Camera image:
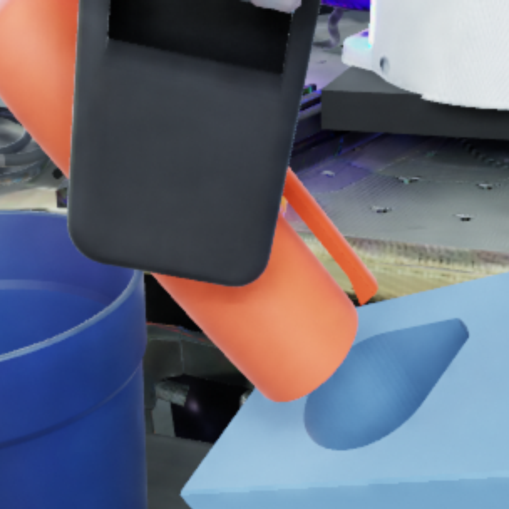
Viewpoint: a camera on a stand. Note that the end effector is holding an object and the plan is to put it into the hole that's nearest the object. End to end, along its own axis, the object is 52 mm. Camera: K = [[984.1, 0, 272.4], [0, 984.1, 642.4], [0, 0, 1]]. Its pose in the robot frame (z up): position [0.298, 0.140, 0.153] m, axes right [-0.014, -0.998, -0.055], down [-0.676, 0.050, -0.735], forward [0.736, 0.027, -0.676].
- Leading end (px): (312, 344)
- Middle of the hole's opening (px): (374, 383)
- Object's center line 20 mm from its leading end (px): (211, 228)
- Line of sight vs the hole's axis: 63°
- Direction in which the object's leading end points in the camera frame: [0.64, 0.54, 0.55]
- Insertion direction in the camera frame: [0.54, 0.61, 0.57]
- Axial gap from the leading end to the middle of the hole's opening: 9 mm
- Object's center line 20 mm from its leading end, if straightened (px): (226, 214)
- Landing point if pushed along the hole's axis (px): (346, 396)
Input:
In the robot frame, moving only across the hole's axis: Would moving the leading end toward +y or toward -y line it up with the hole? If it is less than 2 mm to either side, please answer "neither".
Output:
-y
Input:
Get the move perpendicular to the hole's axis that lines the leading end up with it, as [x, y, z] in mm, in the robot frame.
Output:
[-0.8, -3.7, 2.1]
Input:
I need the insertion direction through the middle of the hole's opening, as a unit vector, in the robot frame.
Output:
[0.00, -0.50, -0.87]
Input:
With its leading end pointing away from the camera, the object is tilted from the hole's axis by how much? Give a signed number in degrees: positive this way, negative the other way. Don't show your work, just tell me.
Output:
0
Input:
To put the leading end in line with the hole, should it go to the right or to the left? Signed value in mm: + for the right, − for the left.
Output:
4
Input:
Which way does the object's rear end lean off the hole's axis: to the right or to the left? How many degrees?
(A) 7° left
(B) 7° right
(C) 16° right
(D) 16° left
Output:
A
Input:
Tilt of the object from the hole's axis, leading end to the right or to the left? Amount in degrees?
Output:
7° right
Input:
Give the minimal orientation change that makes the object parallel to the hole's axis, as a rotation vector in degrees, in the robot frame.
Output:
[7, 1, -1]
